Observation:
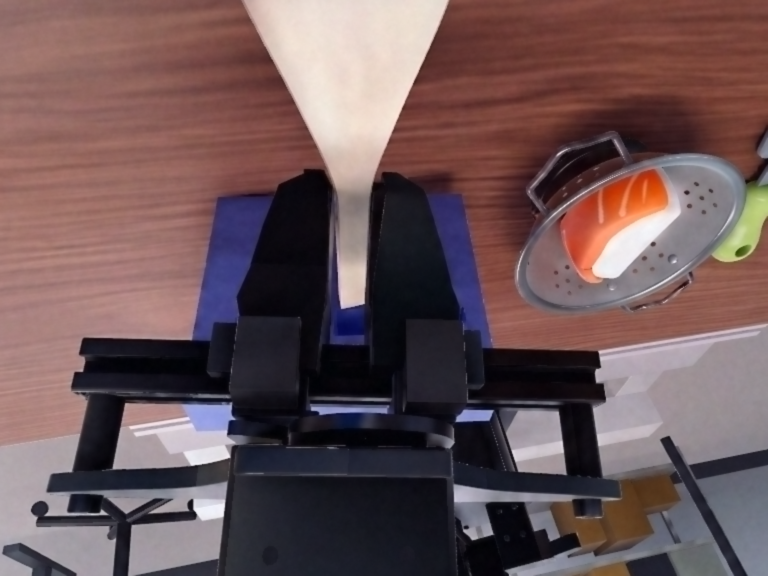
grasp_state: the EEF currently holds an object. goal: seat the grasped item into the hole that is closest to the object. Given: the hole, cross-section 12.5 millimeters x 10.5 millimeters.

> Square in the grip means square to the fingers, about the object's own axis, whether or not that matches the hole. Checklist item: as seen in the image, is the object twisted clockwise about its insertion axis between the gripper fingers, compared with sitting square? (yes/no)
No
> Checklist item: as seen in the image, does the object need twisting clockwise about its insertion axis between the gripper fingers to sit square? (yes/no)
Yes
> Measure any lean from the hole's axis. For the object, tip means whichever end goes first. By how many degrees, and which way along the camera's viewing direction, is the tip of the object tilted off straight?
14° away from the camera
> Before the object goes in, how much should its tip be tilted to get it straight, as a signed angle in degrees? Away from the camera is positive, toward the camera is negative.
-14°
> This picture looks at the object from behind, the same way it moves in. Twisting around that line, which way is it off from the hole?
Counterclockwise.
